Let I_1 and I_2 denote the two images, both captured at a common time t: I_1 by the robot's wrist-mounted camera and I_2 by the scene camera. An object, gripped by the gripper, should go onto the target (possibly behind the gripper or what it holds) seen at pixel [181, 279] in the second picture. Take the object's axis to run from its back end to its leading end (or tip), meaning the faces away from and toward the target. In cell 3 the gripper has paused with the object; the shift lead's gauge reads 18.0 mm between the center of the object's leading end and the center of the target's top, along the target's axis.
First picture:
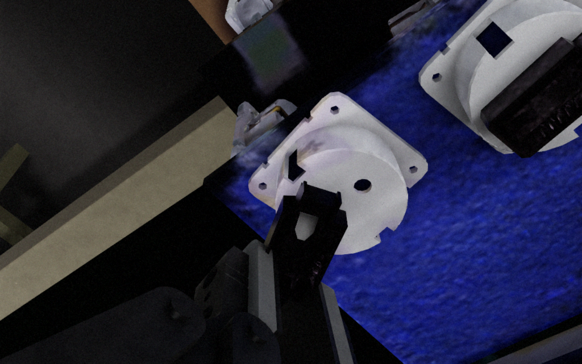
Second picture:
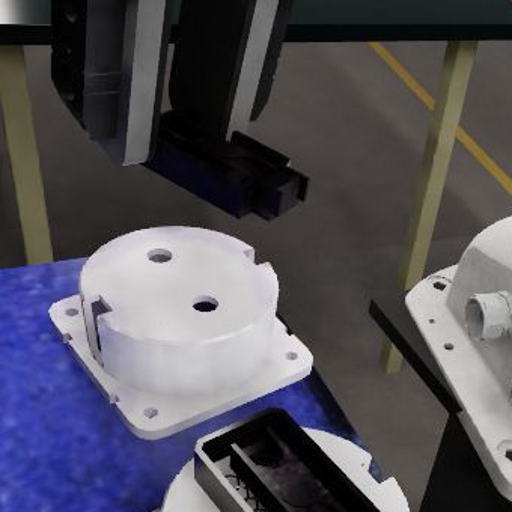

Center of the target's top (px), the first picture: [341, 206]
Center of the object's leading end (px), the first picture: [299, 236]
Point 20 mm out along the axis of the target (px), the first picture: [348, 249]
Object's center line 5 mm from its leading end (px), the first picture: [299, 247]
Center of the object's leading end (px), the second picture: [218, 179]
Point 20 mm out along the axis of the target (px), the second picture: [180, 198]
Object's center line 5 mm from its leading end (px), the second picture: [220, 158]
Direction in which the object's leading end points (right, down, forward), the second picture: [-0.25, 0.72, 0.65]
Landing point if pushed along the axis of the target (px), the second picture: [216, 249]
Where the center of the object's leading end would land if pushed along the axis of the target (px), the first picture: [298, 198]

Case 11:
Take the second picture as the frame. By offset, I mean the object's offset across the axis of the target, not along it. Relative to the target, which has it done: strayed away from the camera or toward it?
away

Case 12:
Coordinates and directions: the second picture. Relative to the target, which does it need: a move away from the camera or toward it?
toward

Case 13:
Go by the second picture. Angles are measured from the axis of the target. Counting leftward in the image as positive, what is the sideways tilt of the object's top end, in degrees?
-4°

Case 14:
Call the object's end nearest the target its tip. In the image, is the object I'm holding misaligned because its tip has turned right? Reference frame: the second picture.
No
